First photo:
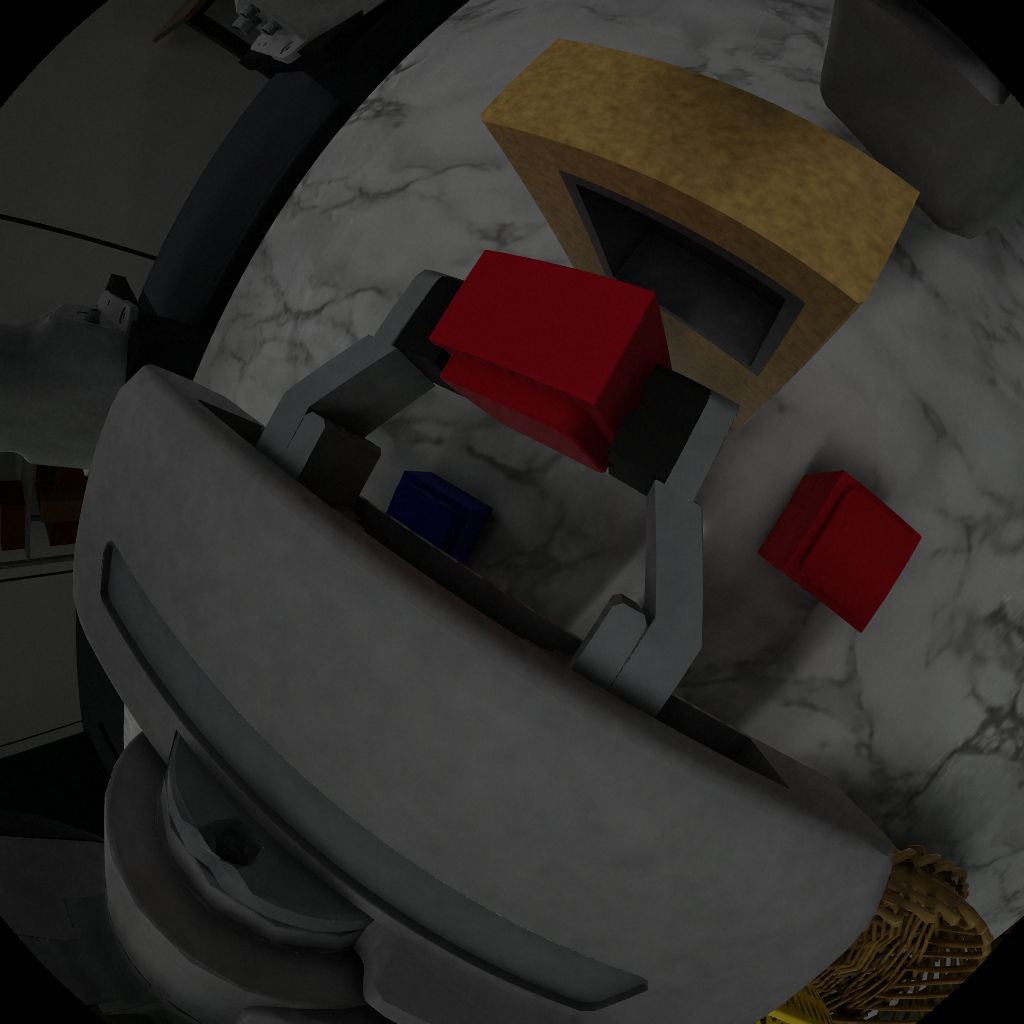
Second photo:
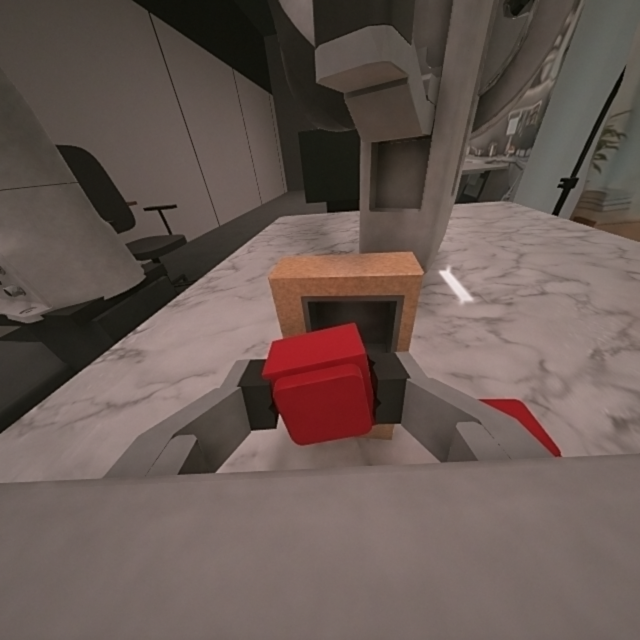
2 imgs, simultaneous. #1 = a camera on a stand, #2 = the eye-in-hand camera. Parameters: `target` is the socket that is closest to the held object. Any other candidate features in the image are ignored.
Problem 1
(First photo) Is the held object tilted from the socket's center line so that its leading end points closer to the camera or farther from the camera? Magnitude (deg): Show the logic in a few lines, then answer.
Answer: If it were straight, the held object would be seen about 79° from end-on
It's seen about 68° from end-on
Its tail end leans 79 - 68 = 11° closer to the camera, so its leading end points farther from the camera
=> farther, 11°
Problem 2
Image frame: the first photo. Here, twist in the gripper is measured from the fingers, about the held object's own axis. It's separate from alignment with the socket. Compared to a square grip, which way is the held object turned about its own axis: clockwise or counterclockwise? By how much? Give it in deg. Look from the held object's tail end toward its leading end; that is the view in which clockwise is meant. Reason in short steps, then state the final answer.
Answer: Across its leading end, its midline runs from (520, 296) to (668, 344)
Square in the fingers, that would run from (515, 288) to (668, 352)
So it's rolled about 11° counterclockwise
=> counterclockwise, 11°
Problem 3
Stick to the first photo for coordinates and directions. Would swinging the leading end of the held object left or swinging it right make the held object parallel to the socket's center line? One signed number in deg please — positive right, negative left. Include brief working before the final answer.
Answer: Leading end at (588, 316)
20 mm back along its center line: (536, 408)
If it were straight, that would be at (525, 403)
The difference has a component of 12.9 px right
At about 5.57 px/mm, that's 12.9 / 5.57 = 2.3 mm
Its tail end leans asin(2.3 / 20) = 7° that way, so its leading end points left
=> 7
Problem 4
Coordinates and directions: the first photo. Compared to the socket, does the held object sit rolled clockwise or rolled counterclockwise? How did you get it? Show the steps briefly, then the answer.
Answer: Across its leading end, its midline runs from (520, 296) to (668, 344)
Matched to the socket, that would run from (516, 289) to (668, 351)
So it's rolled about 9° counterclockwise
=> counterclockwise
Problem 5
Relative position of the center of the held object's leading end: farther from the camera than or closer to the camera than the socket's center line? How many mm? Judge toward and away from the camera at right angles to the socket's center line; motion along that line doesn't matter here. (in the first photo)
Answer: farther, 8.1 mm
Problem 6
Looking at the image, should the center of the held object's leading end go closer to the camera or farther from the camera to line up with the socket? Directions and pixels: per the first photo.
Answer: closer
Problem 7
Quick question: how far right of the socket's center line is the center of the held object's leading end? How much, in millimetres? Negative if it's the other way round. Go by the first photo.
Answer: -9.1
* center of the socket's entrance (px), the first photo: (679, 282)
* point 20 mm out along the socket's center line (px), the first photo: (612, 372)
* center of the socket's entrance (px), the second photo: (351, 335)
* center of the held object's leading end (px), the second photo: (322, 365)
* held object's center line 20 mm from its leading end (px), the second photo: (324, 404)
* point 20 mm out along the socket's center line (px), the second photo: (350, 371)
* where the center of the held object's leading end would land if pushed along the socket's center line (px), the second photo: (326, 343)
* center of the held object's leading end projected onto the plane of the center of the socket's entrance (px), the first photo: (628, 263)
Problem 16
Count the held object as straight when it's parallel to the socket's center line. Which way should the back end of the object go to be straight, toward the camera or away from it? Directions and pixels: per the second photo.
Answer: Away from the camera, by 10°.
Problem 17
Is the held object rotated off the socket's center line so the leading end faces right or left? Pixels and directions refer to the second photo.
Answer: left
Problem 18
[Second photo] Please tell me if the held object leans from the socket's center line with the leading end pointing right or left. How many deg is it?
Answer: left, 9°
